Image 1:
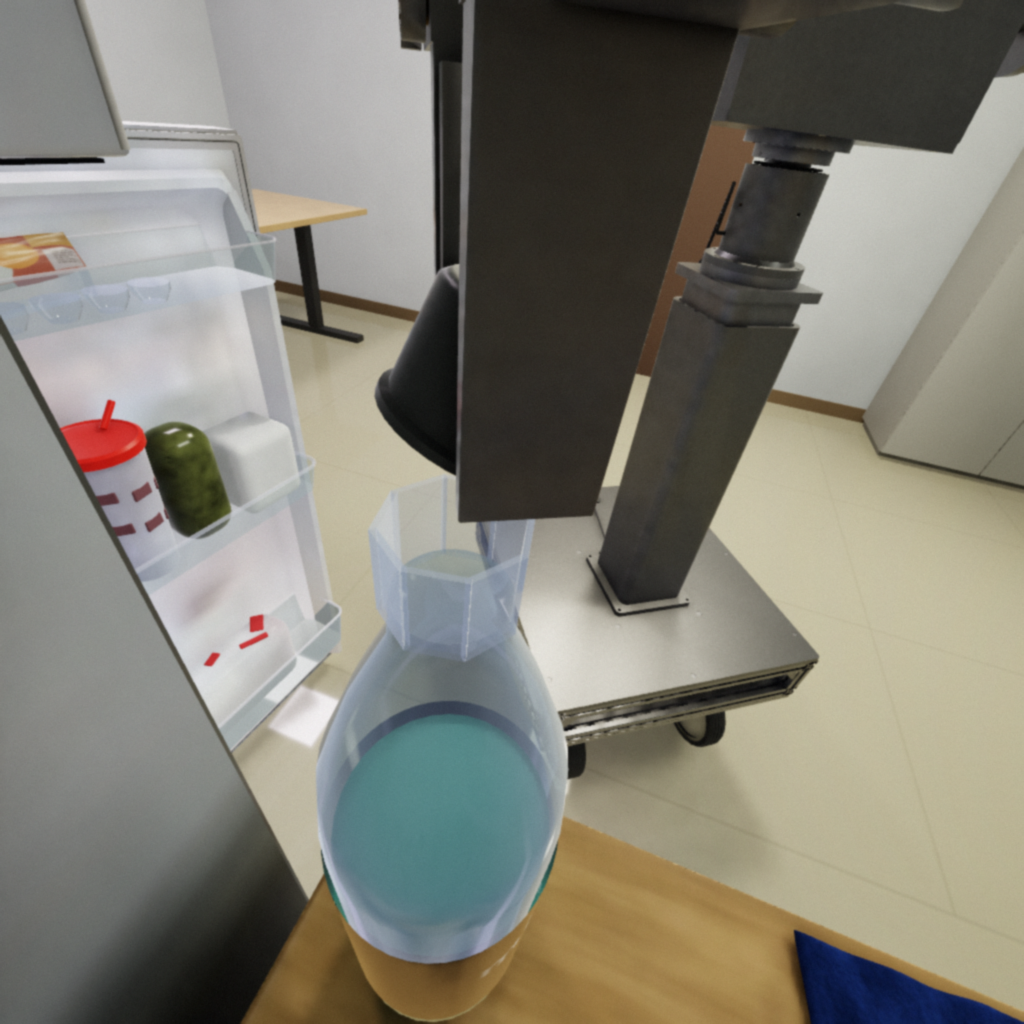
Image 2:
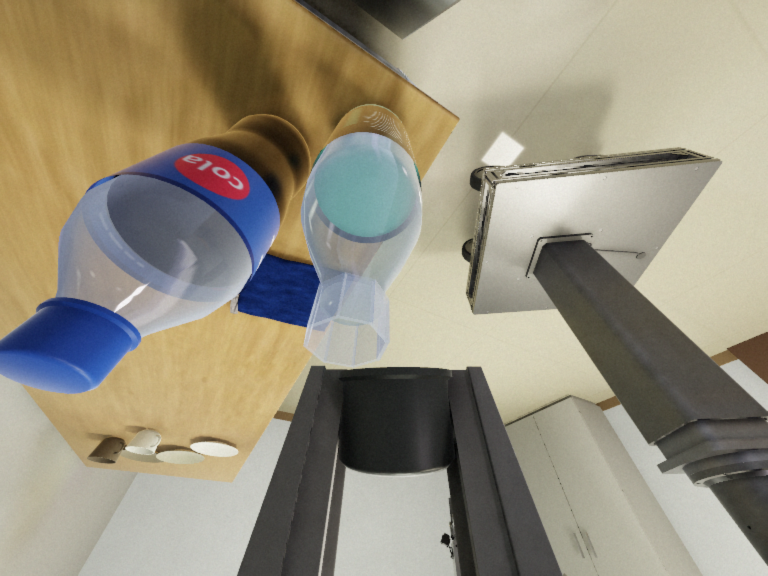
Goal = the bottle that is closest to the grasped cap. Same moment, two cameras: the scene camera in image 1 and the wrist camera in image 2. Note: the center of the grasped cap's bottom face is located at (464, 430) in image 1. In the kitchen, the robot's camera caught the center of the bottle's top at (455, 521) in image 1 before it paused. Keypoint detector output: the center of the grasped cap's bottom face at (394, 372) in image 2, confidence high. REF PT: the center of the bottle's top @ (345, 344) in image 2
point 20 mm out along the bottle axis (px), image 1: (459, 427)
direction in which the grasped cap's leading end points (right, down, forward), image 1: [-0.51, 0.72, 0.47]
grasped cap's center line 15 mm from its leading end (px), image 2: (395, 421)
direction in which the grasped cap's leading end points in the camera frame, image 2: [-0.01, -0.92, 0.38]
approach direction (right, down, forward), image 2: [0.00, -0.67, 0.74]
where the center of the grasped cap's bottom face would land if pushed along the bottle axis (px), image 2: (393, 349)
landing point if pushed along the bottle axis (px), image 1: (462, 469)

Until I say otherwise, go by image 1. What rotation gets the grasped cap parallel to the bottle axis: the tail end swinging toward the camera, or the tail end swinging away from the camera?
toward

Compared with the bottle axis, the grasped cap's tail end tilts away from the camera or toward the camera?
away

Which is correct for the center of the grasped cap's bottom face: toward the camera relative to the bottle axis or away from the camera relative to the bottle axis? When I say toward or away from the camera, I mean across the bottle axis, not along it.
away

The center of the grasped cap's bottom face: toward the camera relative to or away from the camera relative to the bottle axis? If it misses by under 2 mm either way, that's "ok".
away

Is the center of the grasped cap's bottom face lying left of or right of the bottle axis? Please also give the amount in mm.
1 mm right

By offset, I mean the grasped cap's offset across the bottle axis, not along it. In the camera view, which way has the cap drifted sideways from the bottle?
To the right
